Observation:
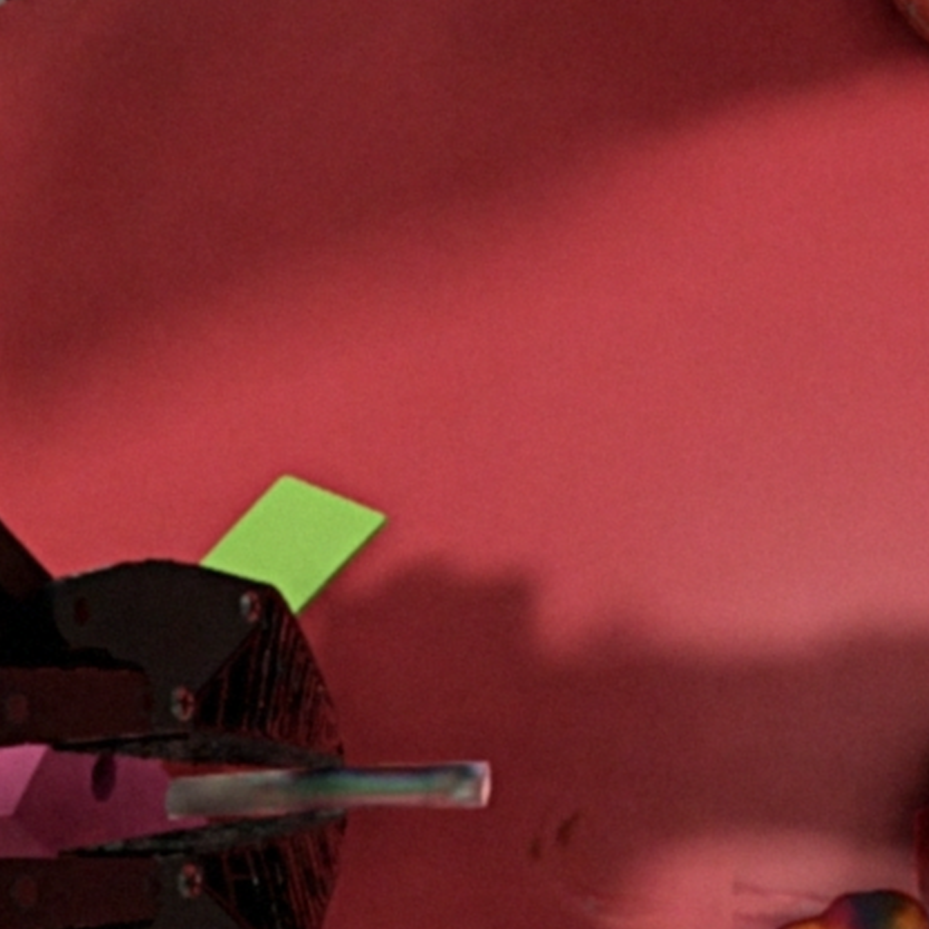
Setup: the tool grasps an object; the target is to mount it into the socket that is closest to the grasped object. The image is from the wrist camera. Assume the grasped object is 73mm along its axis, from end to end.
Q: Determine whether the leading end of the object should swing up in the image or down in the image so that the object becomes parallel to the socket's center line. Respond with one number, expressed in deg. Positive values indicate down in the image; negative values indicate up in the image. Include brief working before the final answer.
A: Leading end at x=172, y=798
50 mm back along its center line: x=377, y=788
If it were straight, that would be at x=367, y=793
The difference has a component of 4.7 px up in the image
At about 5.12 px/mm, that's 4.7 / 5.12 = 0.9 mm
Its rear end leans asin(0.9 / 50) = 1° that way, so its leading end points down in the image
=> -1
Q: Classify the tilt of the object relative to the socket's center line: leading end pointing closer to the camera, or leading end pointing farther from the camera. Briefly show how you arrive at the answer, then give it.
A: Leading end at x=172, y=798
50 mm back along its center line: x=377, y=788
If it were straight, that would be at x=367, y=793
The difference has a component of 10.8 px farther from the camera
At about 2.45 px/mm, that's 10.8 / 2.45 = 4.4 mm
Its rear end leans asin(4.4 / 50) = 5° that way, so its leading end points closer to the camera
=> Closer
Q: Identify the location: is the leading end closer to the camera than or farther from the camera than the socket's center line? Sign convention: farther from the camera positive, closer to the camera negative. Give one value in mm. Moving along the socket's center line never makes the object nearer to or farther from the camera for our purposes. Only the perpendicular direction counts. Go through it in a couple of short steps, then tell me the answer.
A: Leading end at x=172, y=798, socket at x=104, y=776
Gap along the axis ≈ 23.1 mm
Pushed straight in, it lands at x=99, y=800
Its miss has a component of 5.0 px closer to the camera
Scale that way ≈ 2.91 px/mm
Offset = 5.0 / 2.91 = 1.7 mm
=> -1.7
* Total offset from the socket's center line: 5.7 mm
